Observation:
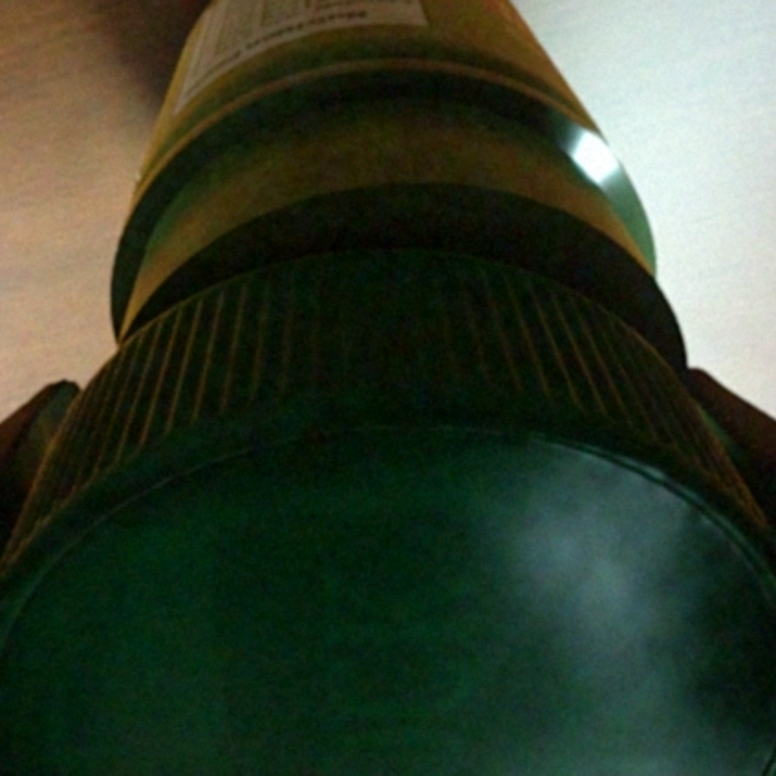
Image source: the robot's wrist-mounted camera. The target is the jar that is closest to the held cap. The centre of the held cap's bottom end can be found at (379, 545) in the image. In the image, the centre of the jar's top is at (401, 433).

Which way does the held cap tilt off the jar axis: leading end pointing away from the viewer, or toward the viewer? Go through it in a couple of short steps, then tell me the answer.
Leading end at (379, 545)
20 mm back along its center line: (394, 749)
If it were straight, that would be at (398, 770)
The difference has a component of 18.2 px toward the viewer
At about 6.15 px/mm, that's 18.2 / 6.15 = 3.0 mm
Its rear end leans asin(3.0 / 20) = 9° that way, so its leading end points away from the viewer
Final answer: away

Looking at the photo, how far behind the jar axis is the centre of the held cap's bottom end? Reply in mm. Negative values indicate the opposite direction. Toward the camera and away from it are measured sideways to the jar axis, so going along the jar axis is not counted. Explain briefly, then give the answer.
Leading end at (379, 545), jar at (401, 433)
Gap along the axis ≈ 7.2 mm
Pushed straight on, it lands at (375, 485)
Its miss has a component of 49.9 px away from the viewer
Scale that way ≈ 6.41 px/mm
Offset = 49.9 / 6.41 = 7.8 mm
Final answer: 7.8

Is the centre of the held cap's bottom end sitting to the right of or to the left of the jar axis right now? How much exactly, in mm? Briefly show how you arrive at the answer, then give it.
Leading end at (379, 545), jar at (401, 433)
Gap along the axis ≈ 7.2 mm
Pushed straight on, it lands at (375, 485)
Its miss has a component of 31.6 px to the left
Scale that way ≈ 9.46 px/mm
Offset = 31.6 / 9.46 = 3.3 mm
Final answer: left, 3.3 mm
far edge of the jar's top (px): (416, 603)
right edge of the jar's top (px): (693, 404)
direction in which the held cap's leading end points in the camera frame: [-0.03, -0.39, 0.92]
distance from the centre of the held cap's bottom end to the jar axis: 8.5 mm
